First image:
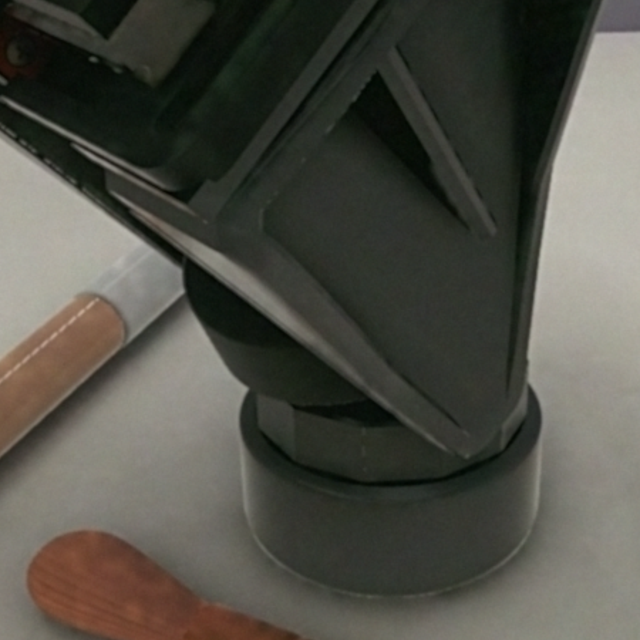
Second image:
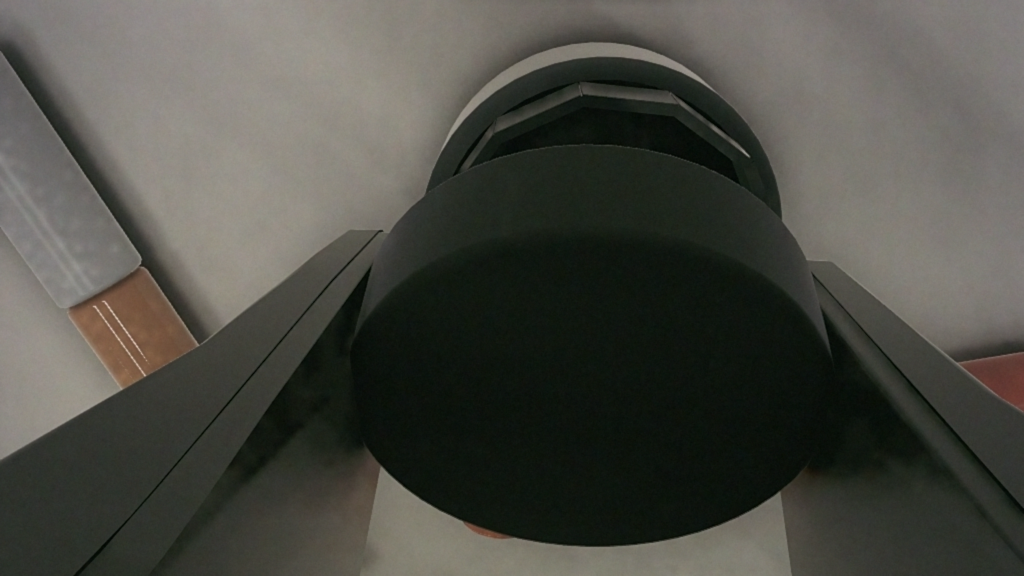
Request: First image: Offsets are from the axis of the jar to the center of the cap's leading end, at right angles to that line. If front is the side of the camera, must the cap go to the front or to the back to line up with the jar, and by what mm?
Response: To the front, 0.7 mm.
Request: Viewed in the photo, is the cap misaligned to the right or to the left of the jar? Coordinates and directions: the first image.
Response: Left
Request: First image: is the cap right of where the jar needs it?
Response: no
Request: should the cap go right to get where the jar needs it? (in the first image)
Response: yes
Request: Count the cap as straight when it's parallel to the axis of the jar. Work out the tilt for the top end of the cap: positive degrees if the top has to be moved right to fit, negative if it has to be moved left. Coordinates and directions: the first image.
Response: +19°
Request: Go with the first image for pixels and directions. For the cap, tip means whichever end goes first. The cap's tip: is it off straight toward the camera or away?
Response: Away, by 13°.
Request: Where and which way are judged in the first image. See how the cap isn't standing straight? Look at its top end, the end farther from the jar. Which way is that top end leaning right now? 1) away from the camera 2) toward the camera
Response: 2
